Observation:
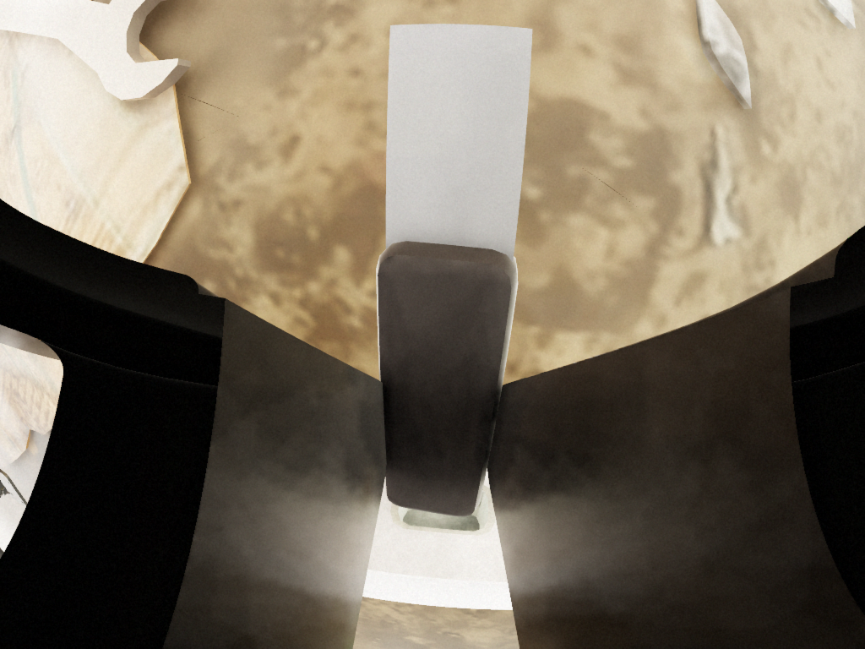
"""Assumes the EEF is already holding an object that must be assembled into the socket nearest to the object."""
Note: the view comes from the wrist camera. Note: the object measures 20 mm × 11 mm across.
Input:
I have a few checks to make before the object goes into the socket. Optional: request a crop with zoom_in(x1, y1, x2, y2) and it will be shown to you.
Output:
zoom_in(210, 139, 720, 649)
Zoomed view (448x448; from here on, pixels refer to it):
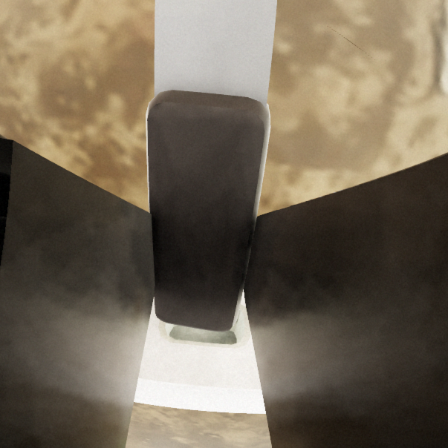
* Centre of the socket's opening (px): (205, 322)
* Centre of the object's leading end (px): (196, 315)
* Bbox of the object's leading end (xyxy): [159, 297, 232, 334]
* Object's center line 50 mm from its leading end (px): (208, 126)
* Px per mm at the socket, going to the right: 3.7
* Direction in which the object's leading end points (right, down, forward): [-0.04, 0.88, 0.47]
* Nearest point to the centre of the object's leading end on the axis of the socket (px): (207, 310)
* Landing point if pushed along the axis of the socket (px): (195, 327)
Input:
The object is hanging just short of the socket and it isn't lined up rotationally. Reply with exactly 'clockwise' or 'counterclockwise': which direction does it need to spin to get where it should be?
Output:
counterclockwise
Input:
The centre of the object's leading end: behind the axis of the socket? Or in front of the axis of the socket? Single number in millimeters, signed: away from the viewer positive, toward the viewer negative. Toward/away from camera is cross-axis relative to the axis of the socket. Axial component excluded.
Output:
-1.9
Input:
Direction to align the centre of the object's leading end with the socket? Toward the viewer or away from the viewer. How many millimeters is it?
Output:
Away, 1.9 mm
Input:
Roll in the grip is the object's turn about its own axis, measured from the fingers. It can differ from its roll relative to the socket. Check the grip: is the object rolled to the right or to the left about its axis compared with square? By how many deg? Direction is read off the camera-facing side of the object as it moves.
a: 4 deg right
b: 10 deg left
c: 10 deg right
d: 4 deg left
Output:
b
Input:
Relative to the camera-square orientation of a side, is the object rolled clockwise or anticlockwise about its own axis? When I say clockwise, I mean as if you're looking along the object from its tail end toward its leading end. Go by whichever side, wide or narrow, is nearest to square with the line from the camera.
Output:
Clockwise
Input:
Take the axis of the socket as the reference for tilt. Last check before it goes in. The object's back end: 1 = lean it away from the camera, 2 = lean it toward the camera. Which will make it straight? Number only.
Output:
2
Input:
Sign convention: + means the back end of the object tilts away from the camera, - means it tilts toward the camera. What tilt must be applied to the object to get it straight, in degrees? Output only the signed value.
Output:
-10
